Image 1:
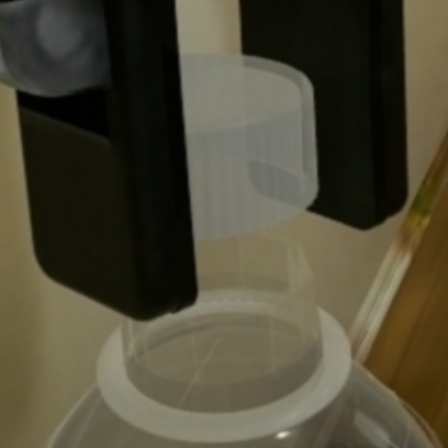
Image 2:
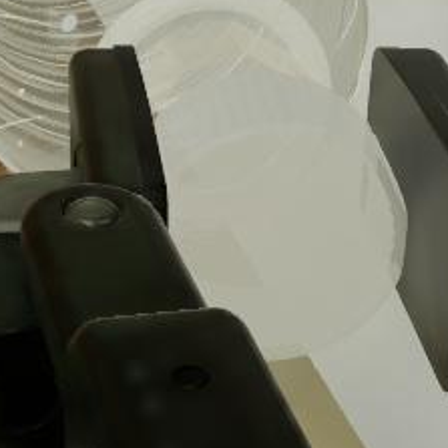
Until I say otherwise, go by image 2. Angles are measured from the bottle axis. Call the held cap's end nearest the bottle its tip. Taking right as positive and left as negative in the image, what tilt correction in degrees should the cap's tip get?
-5.6°

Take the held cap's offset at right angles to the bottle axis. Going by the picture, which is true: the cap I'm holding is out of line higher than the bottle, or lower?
lower

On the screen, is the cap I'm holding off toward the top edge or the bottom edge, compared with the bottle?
bottom

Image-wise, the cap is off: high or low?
Low

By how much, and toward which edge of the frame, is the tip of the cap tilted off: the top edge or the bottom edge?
4.2° toward the top edge
